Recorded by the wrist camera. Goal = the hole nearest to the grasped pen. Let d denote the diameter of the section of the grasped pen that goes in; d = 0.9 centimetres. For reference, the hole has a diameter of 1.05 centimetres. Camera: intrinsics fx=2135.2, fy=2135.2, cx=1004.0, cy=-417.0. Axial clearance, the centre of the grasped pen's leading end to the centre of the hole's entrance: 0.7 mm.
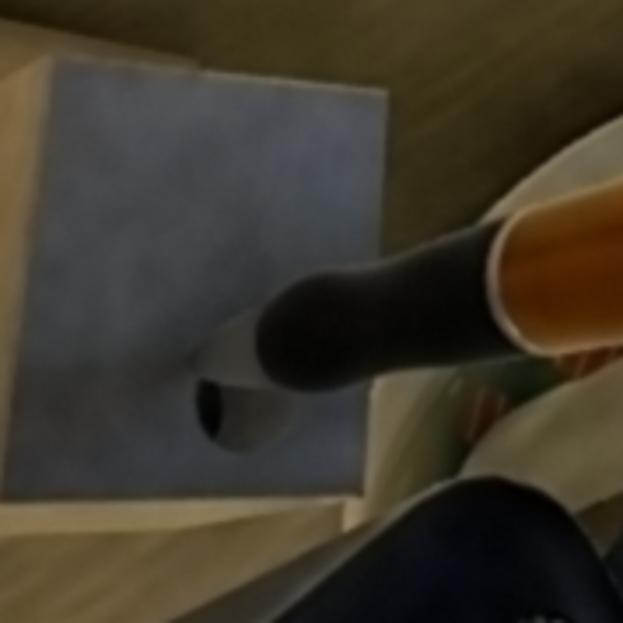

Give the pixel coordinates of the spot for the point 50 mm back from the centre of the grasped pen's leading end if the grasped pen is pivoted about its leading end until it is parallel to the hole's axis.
(481, 281)
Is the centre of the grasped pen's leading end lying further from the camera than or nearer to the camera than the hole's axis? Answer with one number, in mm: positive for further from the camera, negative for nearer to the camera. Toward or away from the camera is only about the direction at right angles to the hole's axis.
-5
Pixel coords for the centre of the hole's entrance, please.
(251, 393)
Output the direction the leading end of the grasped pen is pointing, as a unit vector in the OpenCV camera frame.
[-0.74, 0.34, 0.59]
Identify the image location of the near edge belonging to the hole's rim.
(196, 408)
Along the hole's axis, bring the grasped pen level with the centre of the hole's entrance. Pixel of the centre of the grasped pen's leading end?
(194, 362)
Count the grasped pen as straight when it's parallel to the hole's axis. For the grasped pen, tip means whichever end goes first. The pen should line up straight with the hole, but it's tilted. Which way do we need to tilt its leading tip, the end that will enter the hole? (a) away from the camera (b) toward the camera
a
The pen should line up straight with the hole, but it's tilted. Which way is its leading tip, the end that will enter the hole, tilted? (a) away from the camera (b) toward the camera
b
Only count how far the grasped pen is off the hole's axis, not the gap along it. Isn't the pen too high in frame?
Yes
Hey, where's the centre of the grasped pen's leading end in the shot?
(197, 361)
